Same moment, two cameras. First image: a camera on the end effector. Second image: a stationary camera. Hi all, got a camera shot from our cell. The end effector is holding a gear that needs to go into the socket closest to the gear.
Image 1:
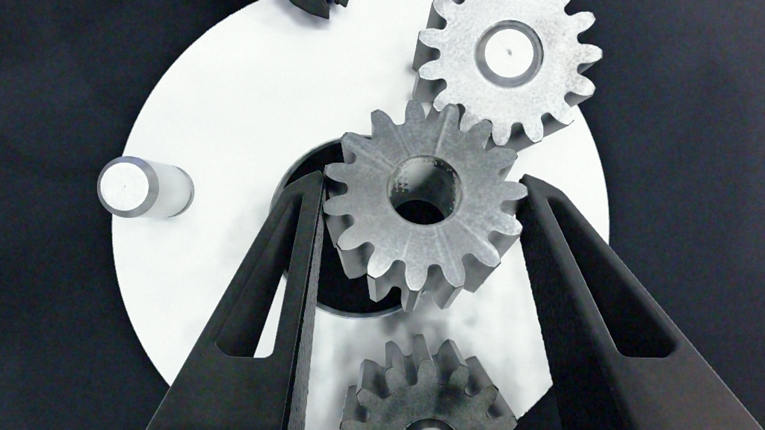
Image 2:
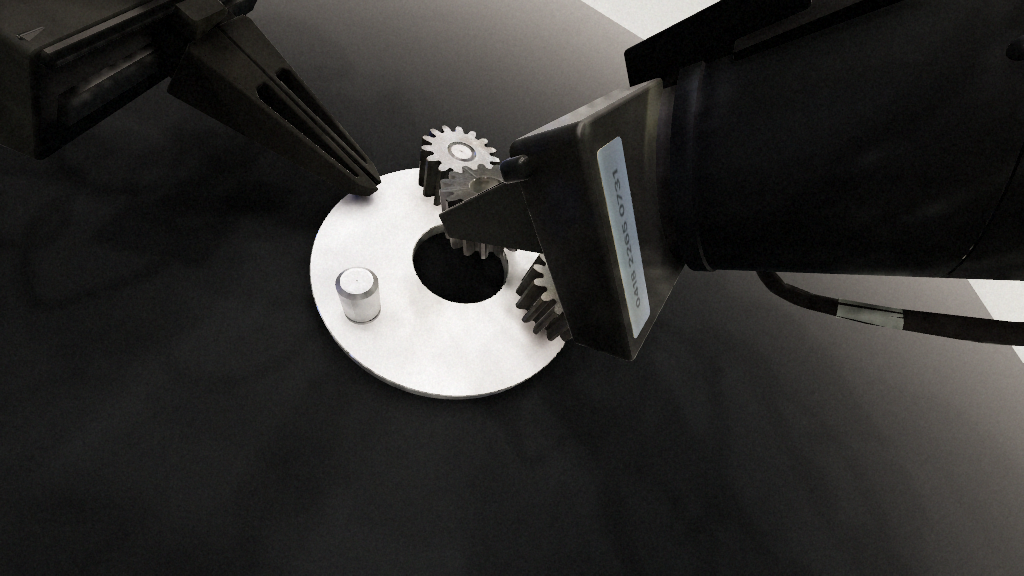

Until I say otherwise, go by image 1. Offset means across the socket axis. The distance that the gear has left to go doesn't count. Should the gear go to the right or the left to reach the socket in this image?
The left
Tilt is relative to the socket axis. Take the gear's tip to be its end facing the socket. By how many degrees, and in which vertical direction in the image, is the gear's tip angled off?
19° down
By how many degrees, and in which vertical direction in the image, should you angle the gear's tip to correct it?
19° up
